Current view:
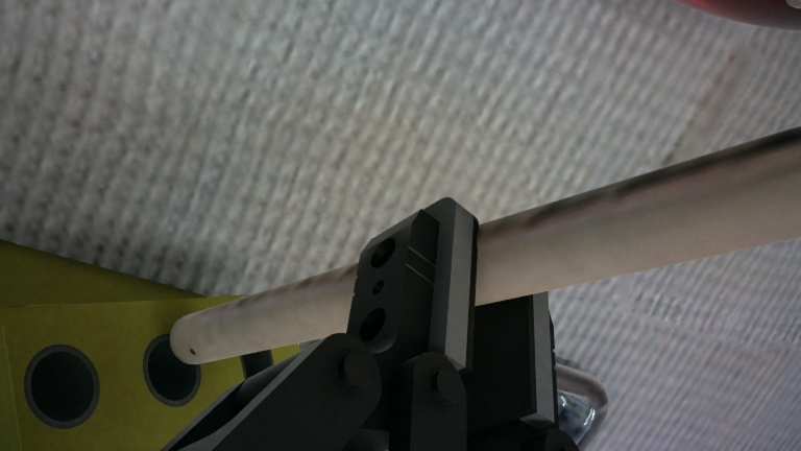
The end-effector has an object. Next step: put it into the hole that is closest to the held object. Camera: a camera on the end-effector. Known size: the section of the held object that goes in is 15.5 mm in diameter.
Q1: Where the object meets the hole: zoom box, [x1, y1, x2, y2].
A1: [130, 221, 360, 451]
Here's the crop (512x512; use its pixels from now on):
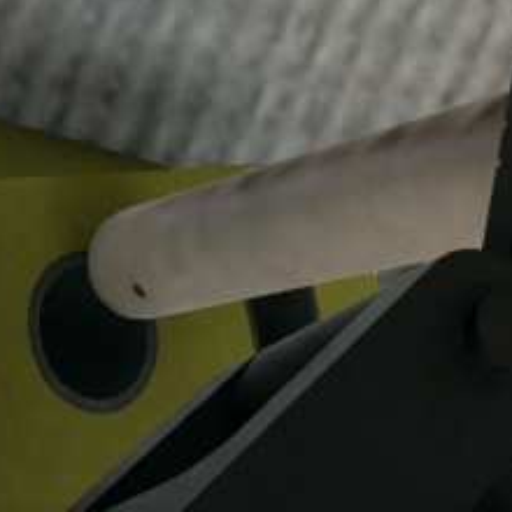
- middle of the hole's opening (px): x=94, y=331
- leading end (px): x=133, y=264
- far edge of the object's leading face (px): x=179, y=250
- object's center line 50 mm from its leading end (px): x=331, y=213
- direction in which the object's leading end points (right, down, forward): [-0.66, 0.23, 0.72]
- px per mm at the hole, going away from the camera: 5.7
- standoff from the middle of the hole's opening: 4.2 mm
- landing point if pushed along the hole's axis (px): x=112, y=272
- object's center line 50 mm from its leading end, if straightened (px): x=406, y=168
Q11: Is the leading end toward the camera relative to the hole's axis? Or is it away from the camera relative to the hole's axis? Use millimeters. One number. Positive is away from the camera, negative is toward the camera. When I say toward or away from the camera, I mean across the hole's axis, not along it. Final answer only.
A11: 6.4
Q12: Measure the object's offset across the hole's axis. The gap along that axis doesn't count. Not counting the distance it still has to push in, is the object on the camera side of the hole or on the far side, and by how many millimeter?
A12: On the far side, 6.4 mm.
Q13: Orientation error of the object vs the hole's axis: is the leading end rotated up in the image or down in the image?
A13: up
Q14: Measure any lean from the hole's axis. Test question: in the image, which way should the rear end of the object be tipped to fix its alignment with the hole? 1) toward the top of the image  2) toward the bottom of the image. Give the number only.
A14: 1
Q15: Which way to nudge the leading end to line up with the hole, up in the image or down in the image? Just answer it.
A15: down
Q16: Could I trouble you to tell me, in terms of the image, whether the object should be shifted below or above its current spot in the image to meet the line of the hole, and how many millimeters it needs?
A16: Below, 6.9 mm
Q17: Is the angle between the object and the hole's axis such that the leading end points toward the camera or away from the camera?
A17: away
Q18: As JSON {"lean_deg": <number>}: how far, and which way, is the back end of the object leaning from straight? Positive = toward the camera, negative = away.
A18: {"lean_deg": 16.4}
